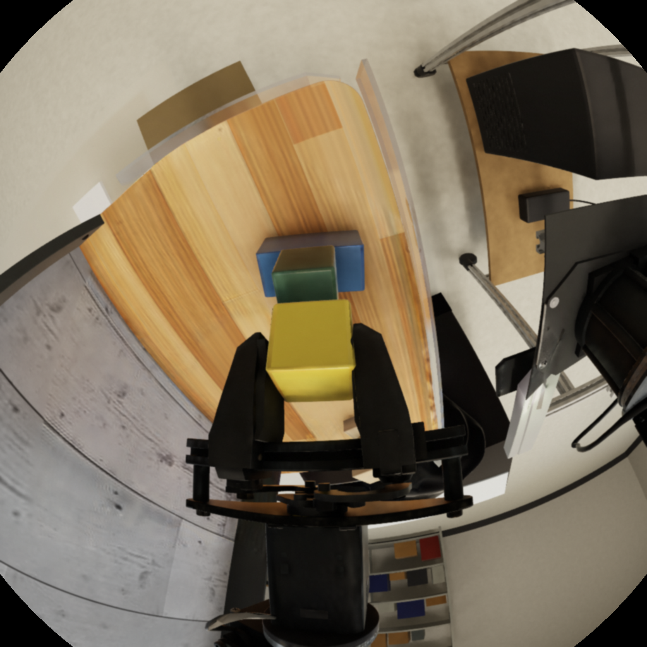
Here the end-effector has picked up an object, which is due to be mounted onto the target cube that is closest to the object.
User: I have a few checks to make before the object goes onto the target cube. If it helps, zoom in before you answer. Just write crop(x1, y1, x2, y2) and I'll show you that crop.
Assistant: crop(210, 230, 400, 420)
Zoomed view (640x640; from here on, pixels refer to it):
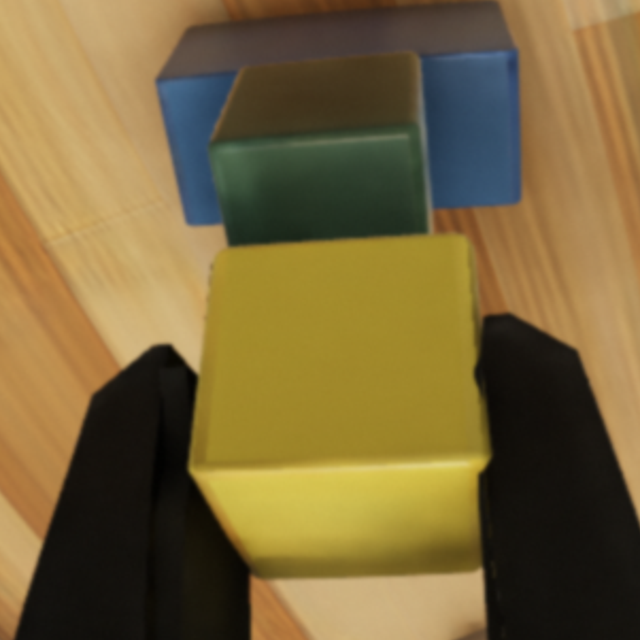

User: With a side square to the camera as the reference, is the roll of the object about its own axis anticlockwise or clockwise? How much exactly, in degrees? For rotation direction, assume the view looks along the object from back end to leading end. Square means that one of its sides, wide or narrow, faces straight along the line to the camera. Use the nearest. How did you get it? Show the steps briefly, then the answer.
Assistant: Across its leading end, its midline runs from (236, 321) to (474, 307)
Square to the camera, that would run from (234, 313) to (473, 315)
So it's rolled about 7° anticlockwise
Answer: anticlockwise, 7 deg

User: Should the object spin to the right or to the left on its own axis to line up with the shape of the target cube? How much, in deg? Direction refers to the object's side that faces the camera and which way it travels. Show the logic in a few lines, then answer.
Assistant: Across its leading end, its midline runs from (236, 321) to (474, 307)
Matched to the target cube, that would run from (237, 322) to (474, 306)
So it's rolled about 1° to the right
Answer: left, 1 deg

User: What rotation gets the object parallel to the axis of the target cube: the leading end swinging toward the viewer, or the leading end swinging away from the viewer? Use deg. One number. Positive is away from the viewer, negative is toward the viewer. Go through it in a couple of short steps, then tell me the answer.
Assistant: Leading end at (354, 314)
20 mm back along its center line: (352, 458)
If it were straight, that would be at (345, 423)
The difference has a component of 40.1 px away from the viewer
At about 6.58 px/mm, that's 40.1 / 6.58 = 6.1 mm
Its back end leans asin(6.1 / 20) = 18° that way, so its leading end points toward the viewer
Answer: 18

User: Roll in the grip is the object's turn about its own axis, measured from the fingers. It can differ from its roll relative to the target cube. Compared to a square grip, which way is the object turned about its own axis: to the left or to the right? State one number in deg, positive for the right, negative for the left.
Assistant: 6
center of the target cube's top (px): (324, 232)
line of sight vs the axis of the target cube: 31 deg
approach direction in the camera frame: [0.02, -0.59, 0.81]
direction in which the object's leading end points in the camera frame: [-0.01, -0.81, 0.59]
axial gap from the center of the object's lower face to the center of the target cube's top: 18.8 mm
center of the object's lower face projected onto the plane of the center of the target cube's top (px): (360, 236)
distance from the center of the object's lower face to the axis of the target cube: 5.0 mm
